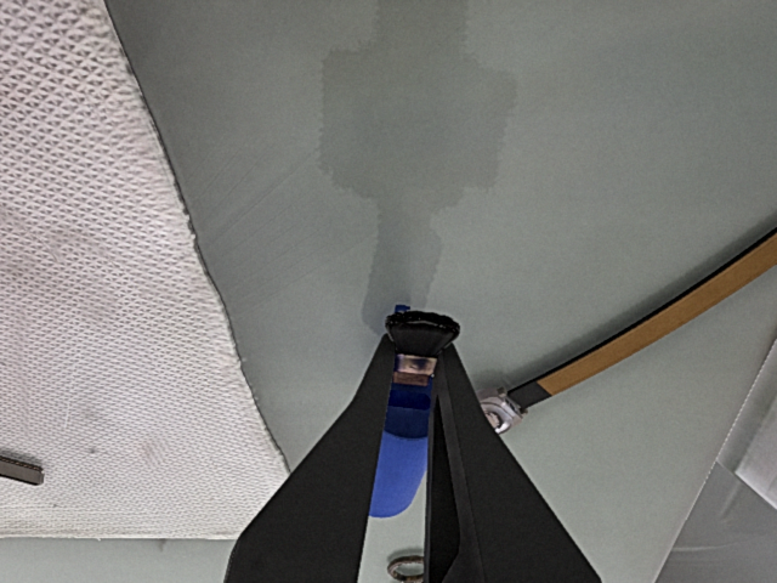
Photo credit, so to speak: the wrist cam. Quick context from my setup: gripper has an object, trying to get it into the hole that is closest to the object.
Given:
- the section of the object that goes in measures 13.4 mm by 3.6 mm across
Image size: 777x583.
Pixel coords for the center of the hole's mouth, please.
[405, 399]

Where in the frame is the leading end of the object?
[410, 380]

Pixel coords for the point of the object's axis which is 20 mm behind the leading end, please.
[416, 353]

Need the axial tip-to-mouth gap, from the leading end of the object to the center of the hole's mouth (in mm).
3

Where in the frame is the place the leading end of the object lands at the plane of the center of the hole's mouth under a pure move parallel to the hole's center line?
[407, 387]

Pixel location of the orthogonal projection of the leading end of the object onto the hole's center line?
[408, 392]

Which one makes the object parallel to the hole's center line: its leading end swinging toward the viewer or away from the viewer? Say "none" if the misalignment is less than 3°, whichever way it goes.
Toward

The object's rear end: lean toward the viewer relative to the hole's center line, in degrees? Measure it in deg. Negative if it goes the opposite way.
19

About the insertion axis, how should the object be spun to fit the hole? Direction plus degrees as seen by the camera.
CCW 3°

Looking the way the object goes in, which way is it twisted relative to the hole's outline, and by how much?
Clockwise, 3°

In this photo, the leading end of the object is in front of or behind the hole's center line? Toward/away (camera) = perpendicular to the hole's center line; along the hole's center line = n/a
Behind

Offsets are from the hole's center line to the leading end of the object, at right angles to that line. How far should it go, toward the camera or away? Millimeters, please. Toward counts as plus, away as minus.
+5 mm

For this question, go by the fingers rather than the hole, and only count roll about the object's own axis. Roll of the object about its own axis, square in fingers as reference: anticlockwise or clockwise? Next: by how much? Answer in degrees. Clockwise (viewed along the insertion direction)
0°

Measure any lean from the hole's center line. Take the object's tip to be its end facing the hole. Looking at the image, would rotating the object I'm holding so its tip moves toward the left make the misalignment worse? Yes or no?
No

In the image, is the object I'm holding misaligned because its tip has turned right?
Yes
